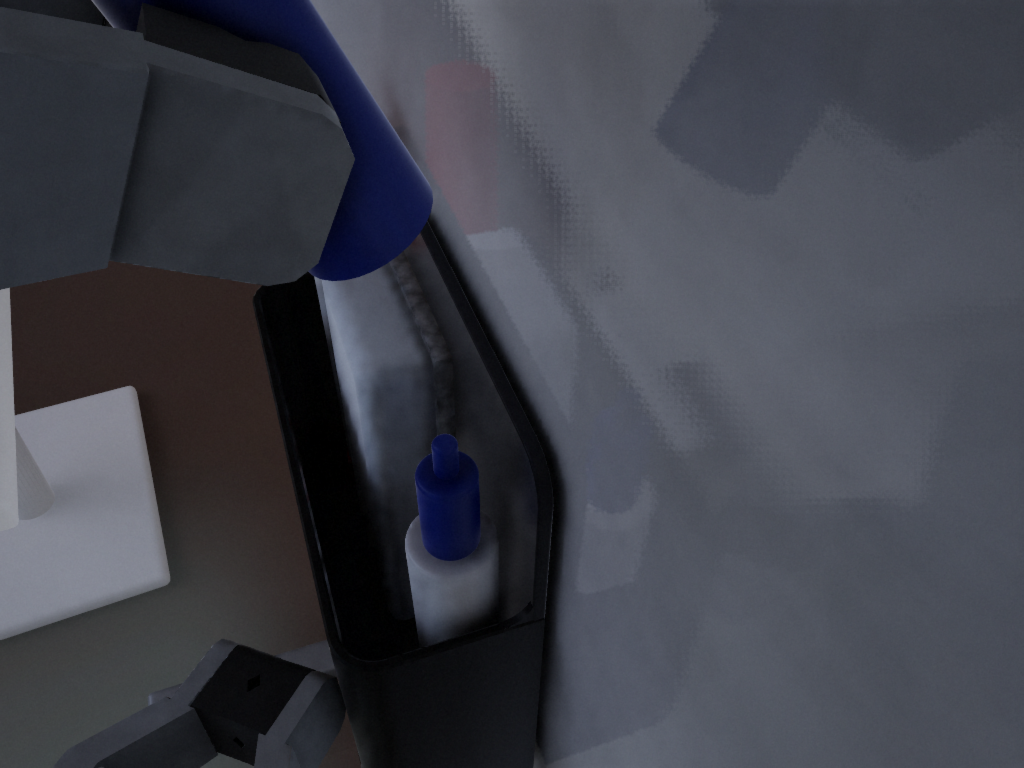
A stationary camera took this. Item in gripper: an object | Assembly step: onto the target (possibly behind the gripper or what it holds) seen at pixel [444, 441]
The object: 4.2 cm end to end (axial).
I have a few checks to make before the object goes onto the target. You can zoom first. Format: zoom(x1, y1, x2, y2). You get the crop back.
zoom(200, 180, 650, 630)
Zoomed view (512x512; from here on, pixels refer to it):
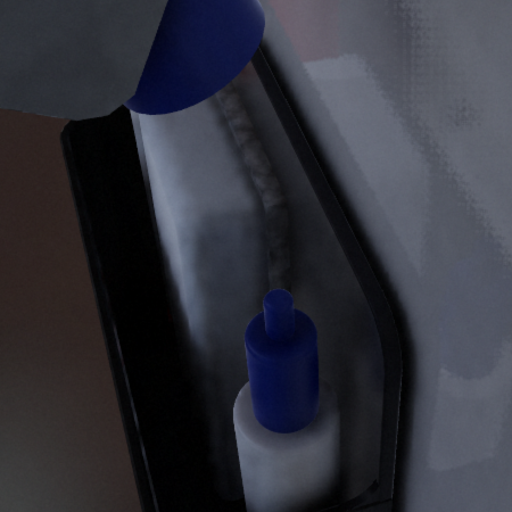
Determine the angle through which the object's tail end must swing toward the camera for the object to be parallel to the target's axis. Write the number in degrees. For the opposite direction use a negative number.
-5
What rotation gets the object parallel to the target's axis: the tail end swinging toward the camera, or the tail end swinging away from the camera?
Away
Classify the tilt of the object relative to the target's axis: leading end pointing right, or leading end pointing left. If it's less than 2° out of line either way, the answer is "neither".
Right
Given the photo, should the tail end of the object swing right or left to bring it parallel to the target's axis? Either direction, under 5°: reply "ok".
Right
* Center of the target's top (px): (278,297)
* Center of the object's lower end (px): (188,49)
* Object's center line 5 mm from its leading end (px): (164,16)
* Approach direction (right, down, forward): [-0.02, 0.71, 0.70]
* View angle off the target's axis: 41°
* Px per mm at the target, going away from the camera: 5.2
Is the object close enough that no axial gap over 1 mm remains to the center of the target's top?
No
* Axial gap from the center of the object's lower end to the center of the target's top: 43.1 mm
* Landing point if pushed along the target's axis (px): (219,303)
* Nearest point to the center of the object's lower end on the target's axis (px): (263,43)
